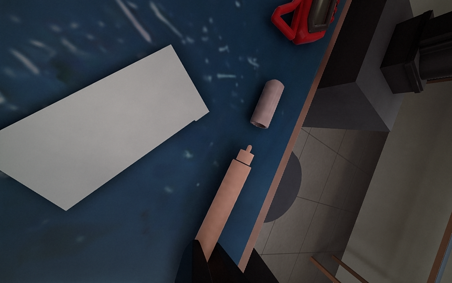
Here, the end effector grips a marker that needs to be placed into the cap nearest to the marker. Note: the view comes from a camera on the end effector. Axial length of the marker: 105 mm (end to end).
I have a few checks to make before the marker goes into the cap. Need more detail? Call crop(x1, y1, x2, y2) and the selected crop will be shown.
crop(200, 100, 320, 220)
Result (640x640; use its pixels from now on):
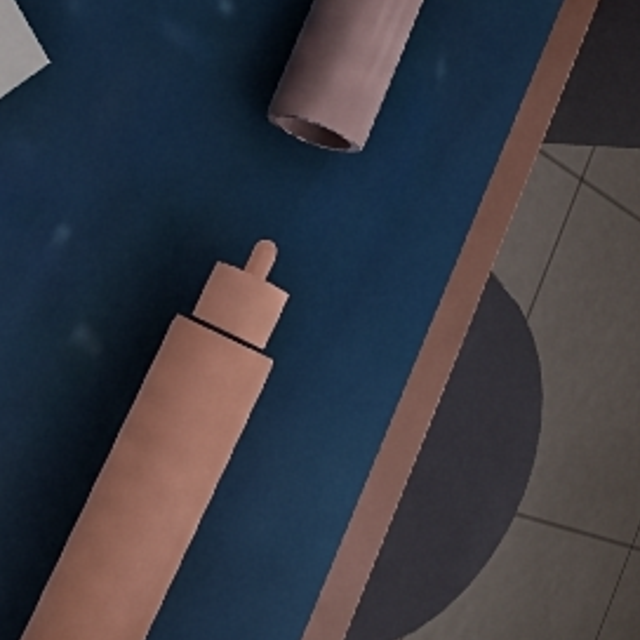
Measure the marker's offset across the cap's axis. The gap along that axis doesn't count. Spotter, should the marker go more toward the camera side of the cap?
No
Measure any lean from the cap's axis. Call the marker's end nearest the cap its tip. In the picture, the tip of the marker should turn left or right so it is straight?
left
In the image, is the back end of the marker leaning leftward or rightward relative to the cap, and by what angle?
Leftward, 3°
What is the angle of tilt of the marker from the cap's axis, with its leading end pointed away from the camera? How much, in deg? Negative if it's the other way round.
4
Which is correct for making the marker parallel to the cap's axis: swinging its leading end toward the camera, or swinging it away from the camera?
toward
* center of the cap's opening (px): (313, 133)
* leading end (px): (270, 241)
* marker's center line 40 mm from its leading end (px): (116, 566)
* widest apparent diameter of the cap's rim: 79 px
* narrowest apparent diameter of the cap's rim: 18 px
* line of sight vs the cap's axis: 77°
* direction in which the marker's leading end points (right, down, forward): [0.44, -0.89, 0.09]
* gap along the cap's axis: 14.5 mm
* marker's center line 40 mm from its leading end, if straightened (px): (136, 565)
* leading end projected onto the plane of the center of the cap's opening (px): (317, 126)
